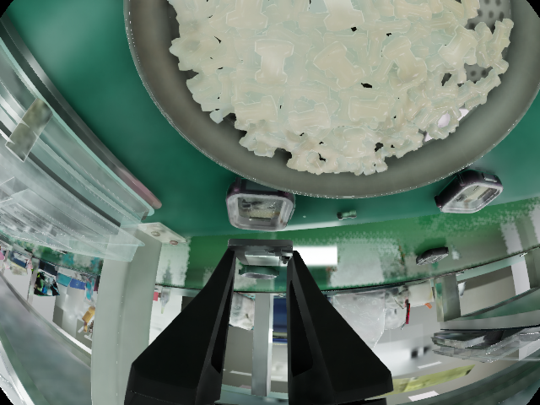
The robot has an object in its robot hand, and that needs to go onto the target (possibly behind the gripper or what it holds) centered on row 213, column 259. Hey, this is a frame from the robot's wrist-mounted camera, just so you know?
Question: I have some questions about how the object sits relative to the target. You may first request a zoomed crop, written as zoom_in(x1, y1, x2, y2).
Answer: zoom_in(210, 170, 360, 320)
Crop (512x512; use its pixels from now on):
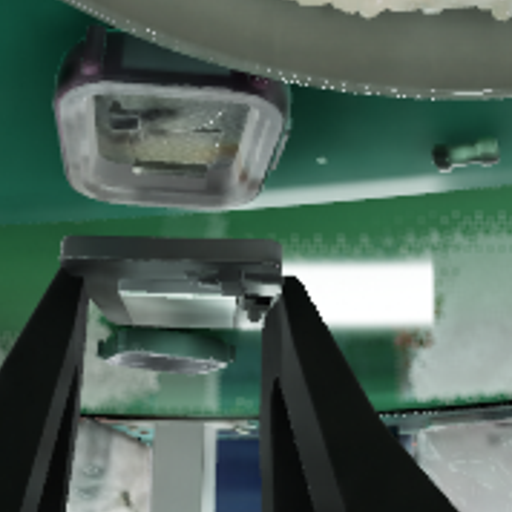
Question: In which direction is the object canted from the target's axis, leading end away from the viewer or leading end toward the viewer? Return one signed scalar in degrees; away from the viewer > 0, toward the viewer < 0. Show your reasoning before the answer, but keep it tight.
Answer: Leading end at x=183, y=278
10 mm back along its center line: x=180, y=344
If it were straight, that would be at x=180, y=344
The difference has a component of 0.2 px away from the viewer
At about 1.4 px/mm, that's 0.2 / 1.4 = 0.1 mm
Its tail end leans asin(0.1 / 10) = 1° that way, so its leading end points toward the viewer
Final answer: -1
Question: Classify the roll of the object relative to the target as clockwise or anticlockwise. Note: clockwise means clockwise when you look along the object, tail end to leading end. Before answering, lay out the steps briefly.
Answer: Across its leading end, its midline runs from x=88, y=275 to x=281, y=280
Matched to the target, that would run from x=86, y=270 to x=279, y=284
So it's rolled about 10° anticlockwise
Final answer: anticlockwise
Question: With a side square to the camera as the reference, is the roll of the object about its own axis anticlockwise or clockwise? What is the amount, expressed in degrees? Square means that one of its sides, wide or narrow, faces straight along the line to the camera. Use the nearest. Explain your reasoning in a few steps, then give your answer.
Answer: Across its leading end, its midline runs from x=88, y=275 to x=281, y=280
Square to the camera, that would run from x=87, y=272 to x=280, y=283
So it's rolled about 7° anticlockwise
Final answer: 7° anticlockwise
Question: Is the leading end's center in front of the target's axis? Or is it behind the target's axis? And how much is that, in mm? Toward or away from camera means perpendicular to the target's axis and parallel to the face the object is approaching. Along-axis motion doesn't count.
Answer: 2.2 mm in front
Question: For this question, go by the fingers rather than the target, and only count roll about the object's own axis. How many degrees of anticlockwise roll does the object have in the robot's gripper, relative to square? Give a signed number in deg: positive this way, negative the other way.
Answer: 10
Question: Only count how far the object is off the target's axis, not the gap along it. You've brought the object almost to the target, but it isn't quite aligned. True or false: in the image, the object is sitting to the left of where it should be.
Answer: False
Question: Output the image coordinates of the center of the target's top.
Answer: x=167, y=149
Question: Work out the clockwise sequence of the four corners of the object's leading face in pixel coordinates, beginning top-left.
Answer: x=57, y=233, x=283, y=238, x=280, y=310, x=112, y=306
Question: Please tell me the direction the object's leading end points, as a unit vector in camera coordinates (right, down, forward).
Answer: [0.05, -0.88, 0.48]
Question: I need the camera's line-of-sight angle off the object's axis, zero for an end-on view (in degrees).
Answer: 74
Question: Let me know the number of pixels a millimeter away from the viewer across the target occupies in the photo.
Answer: 2.7
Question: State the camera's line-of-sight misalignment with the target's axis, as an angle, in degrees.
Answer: 64
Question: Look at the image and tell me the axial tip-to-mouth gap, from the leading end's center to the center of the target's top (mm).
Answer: 22.4
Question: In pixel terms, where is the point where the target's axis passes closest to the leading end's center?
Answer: x=159, y=281
